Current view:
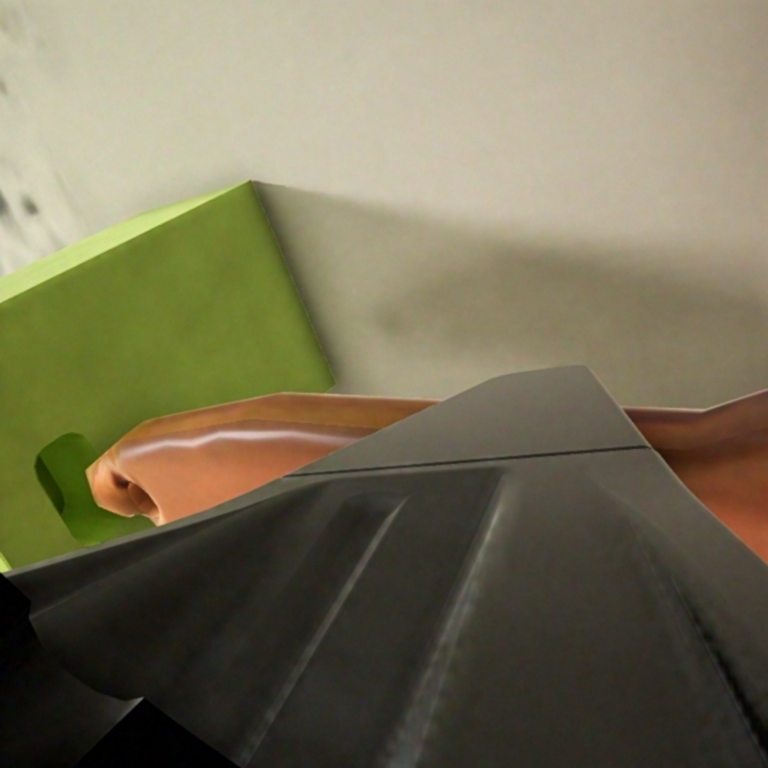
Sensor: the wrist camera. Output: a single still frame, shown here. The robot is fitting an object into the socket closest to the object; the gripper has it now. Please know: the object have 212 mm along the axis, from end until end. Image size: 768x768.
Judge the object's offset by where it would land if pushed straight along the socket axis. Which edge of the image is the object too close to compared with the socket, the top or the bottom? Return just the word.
top

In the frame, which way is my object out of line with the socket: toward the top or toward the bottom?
top

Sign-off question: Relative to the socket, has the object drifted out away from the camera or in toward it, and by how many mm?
In toward the camera, 2.6 mm

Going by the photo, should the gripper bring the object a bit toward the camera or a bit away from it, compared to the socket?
A bit away from the camera, 2.6 mm.

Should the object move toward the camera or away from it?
away
